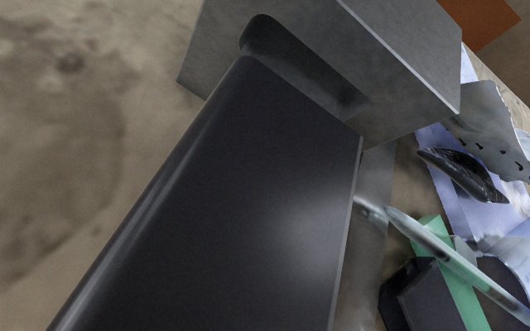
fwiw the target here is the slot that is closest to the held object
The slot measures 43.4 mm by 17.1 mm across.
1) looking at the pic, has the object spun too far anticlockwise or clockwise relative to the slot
anticlockwise
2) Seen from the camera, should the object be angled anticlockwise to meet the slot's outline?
No
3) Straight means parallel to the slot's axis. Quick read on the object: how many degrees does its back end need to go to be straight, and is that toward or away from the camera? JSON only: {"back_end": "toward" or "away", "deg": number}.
{"back_end": "away", "deg": 6.6}
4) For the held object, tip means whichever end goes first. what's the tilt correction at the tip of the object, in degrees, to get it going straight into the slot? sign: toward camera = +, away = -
+6.6°
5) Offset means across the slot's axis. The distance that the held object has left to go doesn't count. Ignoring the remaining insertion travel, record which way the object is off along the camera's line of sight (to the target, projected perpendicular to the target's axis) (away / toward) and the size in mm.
Away, 3.6 mm
